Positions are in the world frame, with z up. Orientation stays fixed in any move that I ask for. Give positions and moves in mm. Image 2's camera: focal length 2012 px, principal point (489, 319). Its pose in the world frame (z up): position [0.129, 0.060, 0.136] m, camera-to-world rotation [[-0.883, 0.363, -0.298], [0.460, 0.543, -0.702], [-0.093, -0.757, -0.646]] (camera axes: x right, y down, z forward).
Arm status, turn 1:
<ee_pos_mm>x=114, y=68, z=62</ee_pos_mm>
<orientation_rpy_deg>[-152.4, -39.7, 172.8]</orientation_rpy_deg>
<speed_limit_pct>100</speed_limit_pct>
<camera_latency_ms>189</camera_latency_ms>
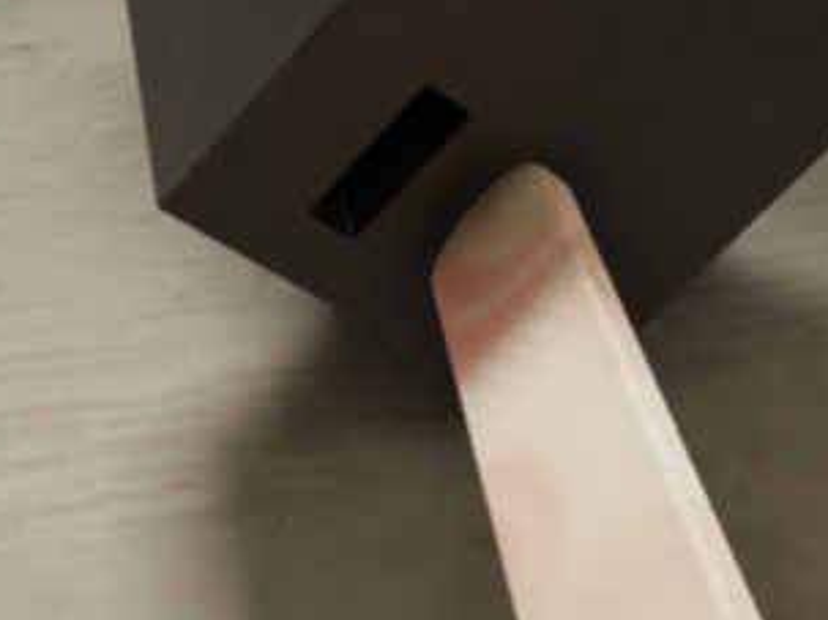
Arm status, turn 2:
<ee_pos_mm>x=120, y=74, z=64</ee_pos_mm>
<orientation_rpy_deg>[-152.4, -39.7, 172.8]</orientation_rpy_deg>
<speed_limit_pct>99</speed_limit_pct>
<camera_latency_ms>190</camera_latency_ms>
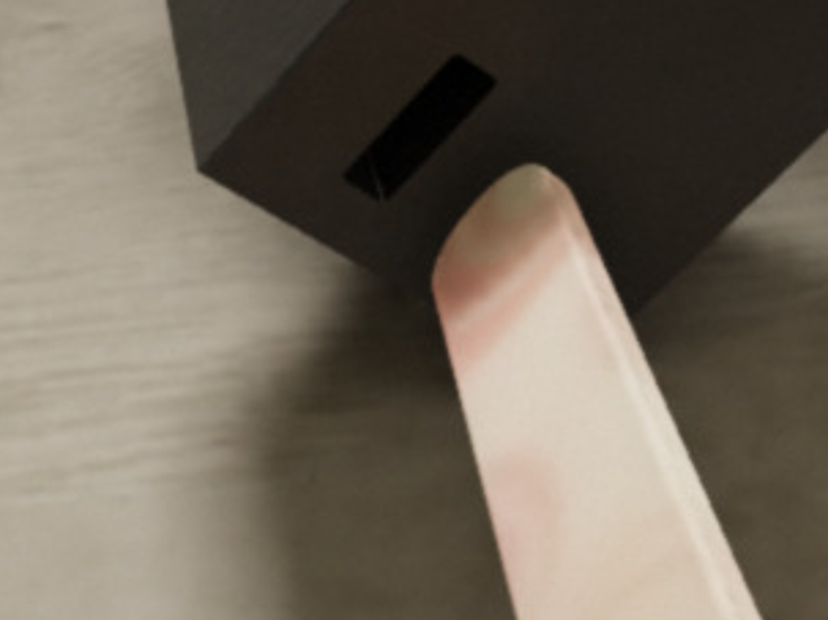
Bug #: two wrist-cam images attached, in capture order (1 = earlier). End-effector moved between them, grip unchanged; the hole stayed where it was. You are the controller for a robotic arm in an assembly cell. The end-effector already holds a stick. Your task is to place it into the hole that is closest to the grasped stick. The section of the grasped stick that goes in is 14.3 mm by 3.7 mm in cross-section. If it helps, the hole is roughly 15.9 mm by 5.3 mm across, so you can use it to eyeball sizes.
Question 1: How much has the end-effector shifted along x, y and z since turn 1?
x=6, y=6, z=2
